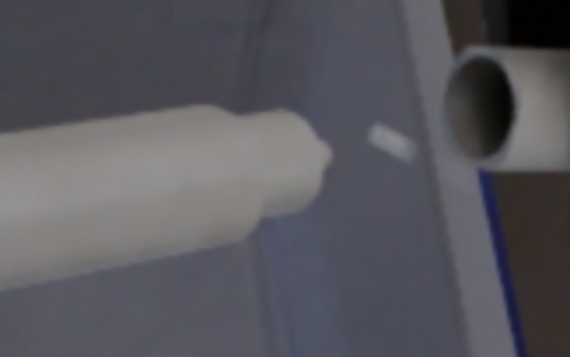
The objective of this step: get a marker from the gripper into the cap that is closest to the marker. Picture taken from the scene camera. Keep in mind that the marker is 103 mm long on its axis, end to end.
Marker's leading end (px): (327, 153)
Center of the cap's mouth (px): (480, 108)
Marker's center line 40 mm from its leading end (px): (26, 206)
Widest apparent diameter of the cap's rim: 102 px
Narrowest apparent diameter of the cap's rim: 65 px
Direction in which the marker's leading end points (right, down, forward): [0.65, -0.11, 0.75]
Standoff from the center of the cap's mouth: 20.5 mm
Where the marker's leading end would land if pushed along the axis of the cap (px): (483, 155)
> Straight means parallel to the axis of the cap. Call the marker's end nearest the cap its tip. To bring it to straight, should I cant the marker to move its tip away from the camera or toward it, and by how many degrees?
Tip toward the camera, 12°
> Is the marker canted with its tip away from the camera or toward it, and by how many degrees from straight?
Tip away from the camera, 12°
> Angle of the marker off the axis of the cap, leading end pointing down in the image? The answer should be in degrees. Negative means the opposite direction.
-7
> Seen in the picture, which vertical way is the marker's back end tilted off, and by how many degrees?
Down, 7°
